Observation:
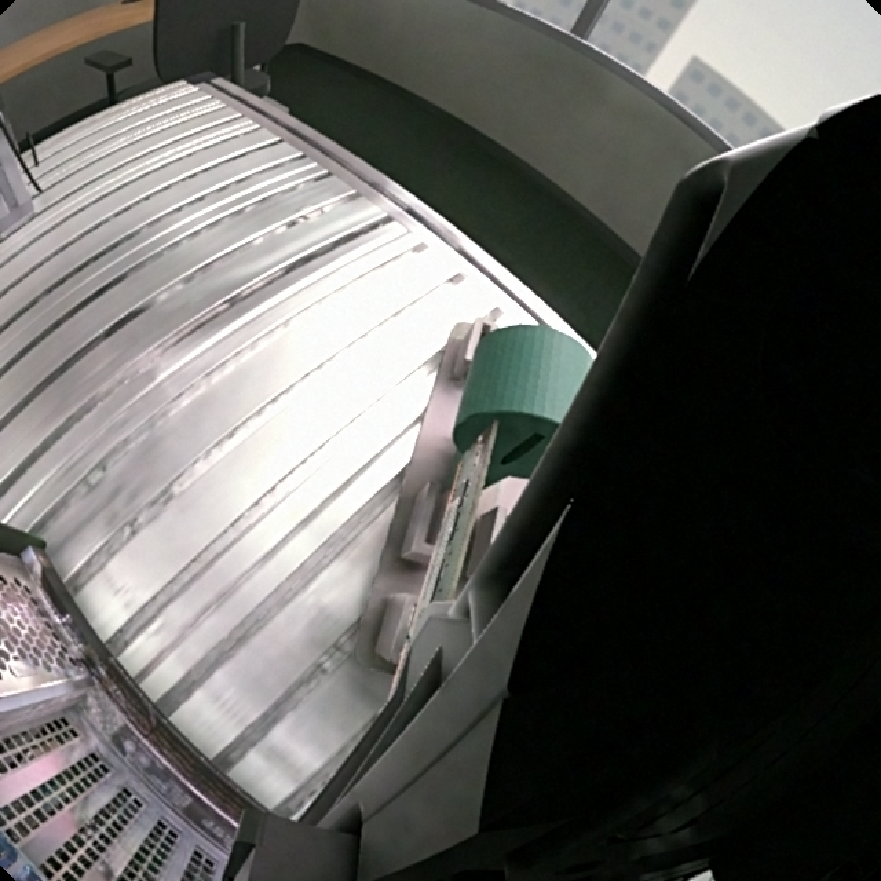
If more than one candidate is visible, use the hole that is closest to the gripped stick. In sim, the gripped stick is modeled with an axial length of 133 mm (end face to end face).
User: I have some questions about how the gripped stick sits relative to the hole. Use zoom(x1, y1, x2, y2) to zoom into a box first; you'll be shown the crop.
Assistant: zoom(360, 330, 630, 600)
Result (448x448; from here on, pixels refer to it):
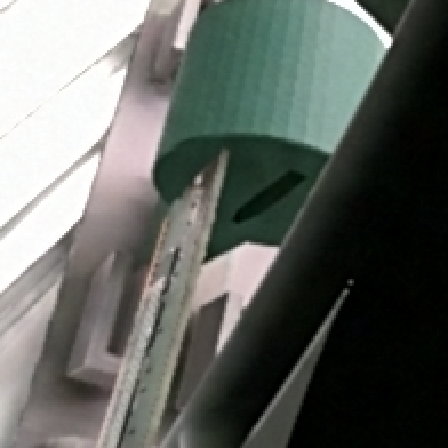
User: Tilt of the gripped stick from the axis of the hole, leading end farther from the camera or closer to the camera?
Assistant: farther
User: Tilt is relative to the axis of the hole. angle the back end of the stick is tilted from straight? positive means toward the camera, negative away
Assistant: +6°
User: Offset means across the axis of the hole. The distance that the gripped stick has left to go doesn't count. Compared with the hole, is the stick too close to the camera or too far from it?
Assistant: Too close
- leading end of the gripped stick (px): [195, 182]
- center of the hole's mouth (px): [264, 200]
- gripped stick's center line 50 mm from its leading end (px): [135, 398]
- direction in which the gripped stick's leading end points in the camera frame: [0.27, -0.81, 0.52]
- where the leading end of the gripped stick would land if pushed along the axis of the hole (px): [197, 173]
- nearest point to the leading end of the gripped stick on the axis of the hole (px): [262, 209]
